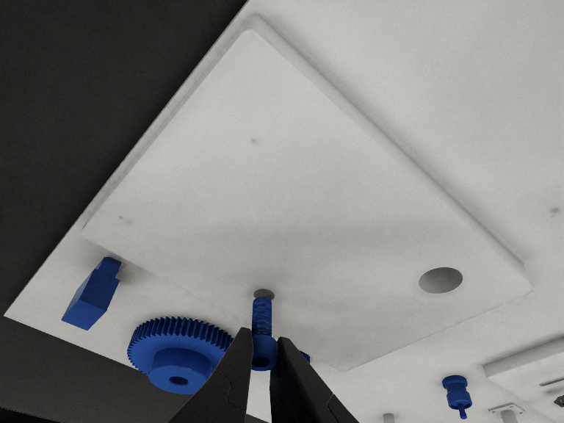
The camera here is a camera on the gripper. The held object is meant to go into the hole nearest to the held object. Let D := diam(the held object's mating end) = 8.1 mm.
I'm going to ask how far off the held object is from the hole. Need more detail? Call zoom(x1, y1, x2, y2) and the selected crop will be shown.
zoom(200, 280, 300, 380)
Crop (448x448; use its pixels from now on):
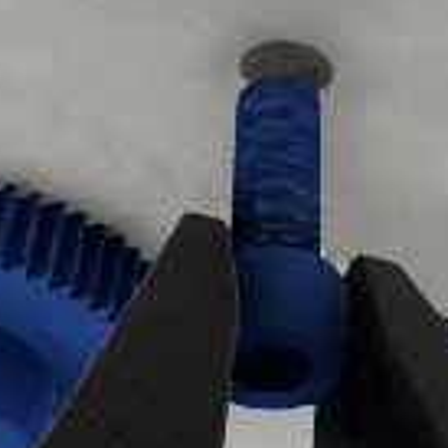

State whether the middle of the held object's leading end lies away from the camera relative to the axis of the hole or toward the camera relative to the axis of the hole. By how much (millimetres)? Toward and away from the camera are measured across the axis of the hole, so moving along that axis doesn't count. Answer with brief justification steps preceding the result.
Leading end at (278, 102), hole at (286, 70)
Gap along the axis ≈ 3.6 mm
Pushed straight in, it lands at (282, 71)
Its miss has a component of 1.2 px away from the camera
Scale that way ≈ 6.15 px/mm
Offset = 1.2 / 6.15 = 0.2 mm
Answer: Away, 0.2 mm

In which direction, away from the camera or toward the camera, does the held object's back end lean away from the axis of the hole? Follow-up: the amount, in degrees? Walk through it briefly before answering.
Leading end at (278, 102)
20 mm back along its center line: (273, 284)
If it were straight, that would be at (258, 294)
The difference has a component of 10.1 px toward the camera
At about 5.91 px/mm, that's 10.1 / 5.91 = 1.7 mm
Its back end leans asin(1.7 / 20) = 5° that way, so its leading end points away from the camera
Answer: Toward, 5°

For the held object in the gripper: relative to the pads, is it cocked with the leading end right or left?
Left

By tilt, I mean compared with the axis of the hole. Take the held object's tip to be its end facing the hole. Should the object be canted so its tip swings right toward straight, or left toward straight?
Right

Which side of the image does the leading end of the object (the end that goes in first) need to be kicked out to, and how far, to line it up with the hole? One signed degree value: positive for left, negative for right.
-4°
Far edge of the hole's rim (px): (283, 98)
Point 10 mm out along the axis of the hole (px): (277, 159)
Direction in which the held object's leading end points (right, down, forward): [-0.02, -0.61, 0.79]
